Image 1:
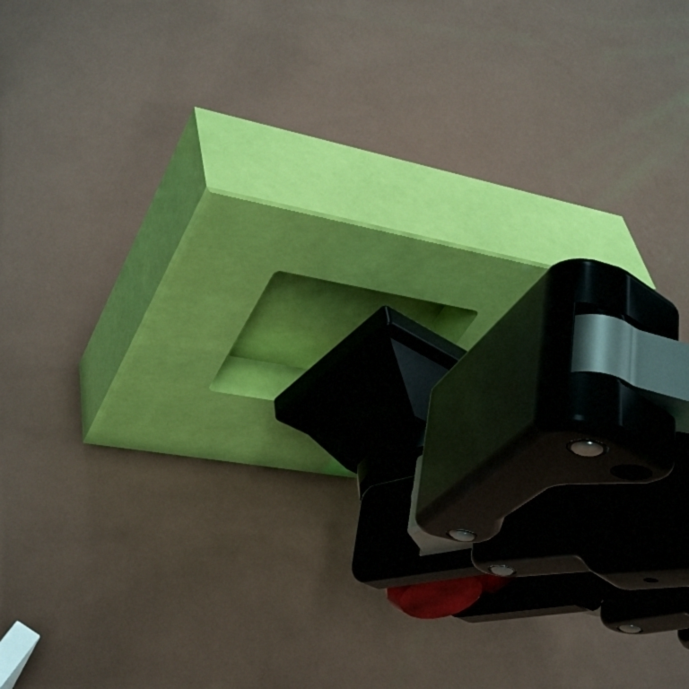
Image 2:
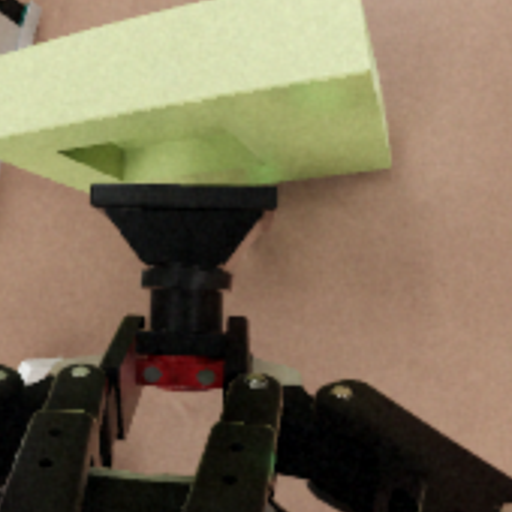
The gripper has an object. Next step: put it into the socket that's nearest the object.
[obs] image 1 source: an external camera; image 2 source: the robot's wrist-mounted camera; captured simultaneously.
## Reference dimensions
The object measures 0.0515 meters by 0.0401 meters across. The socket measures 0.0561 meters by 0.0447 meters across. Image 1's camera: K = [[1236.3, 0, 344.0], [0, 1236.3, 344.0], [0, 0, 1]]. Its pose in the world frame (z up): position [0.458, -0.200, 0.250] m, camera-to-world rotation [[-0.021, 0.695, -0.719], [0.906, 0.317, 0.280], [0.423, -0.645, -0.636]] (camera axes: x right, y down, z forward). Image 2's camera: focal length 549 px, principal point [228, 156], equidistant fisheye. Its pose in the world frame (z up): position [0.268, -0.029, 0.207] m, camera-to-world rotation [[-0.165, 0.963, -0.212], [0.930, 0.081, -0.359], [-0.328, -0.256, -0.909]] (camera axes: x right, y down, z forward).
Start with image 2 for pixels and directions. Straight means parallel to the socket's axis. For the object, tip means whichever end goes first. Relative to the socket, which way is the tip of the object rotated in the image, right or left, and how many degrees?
Right, 3.4 degrees
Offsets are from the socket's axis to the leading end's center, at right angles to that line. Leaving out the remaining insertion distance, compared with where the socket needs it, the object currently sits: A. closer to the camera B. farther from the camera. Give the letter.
A
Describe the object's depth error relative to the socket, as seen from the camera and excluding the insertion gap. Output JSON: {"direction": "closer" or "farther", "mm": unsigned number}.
{"direction": "closer", "mm": 10}
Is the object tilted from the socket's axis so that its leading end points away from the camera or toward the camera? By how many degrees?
0.1° away
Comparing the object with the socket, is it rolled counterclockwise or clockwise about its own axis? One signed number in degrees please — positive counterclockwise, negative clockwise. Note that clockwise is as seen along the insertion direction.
-17.5
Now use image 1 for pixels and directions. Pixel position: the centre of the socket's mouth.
[342, 351]
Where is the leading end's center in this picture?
[403, 391]
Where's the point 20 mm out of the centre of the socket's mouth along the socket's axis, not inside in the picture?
[357, 413]
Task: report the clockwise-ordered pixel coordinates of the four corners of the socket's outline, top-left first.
[275, 269], [480, 311], [399, 419], [207, 390]
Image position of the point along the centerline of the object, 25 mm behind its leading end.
[421, 472]
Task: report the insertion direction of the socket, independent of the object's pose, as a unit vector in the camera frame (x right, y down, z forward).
[-0.17, -0.75, 0.64]
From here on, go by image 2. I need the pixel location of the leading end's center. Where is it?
[189, 198]
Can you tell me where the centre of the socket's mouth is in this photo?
[164, 158]
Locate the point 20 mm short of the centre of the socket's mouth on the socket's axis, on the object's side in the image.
[165, 218]
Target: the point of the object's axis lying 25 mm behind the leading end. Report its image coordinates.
[186, 281]
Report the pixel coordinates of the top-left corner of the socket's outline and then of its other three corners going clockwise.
[54, 151], [221, 124], [265, 164], [124, 182]
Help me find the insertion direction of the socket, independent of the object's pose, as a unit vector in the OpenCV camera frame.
[-0.04, -0.96, 0.28]
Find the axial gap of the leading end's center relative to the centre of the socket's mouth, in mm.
16
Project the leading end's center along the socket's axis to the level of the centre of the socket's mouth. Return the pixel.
[188, 149]
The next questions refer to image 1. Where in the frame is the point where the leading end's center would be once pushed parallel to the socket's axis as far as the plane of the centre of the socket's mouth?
[390, 343]
